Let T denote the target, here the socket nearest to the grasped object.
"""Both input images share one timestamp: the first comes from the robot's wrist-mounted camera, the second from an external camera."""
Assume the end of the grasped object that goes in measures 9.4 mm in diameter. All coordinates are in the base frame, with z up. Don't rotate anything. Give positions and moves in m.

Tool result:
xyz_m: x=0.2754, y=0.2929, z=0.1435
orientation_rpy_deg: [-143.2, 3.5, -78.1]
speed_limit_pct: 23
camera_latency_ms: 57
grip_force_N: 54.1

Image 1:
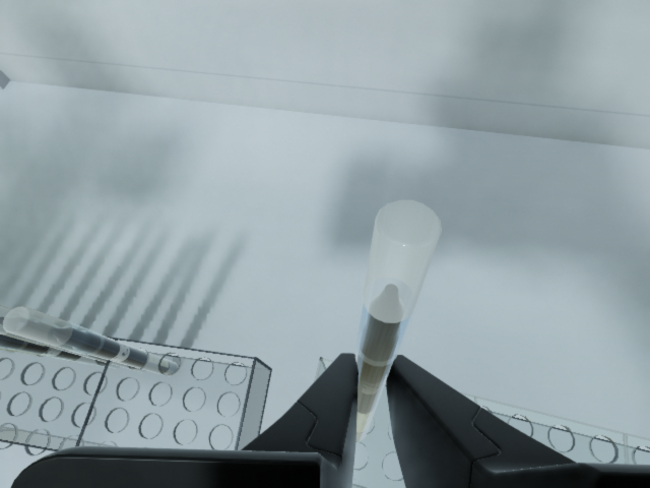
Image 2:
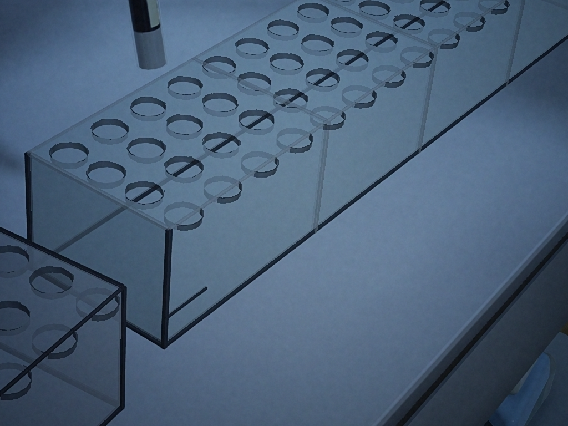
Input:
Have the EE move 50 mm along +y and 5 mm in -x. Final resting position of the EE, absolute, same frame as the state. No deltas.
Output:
x=0.2704, y=0.3429, z=0.1435
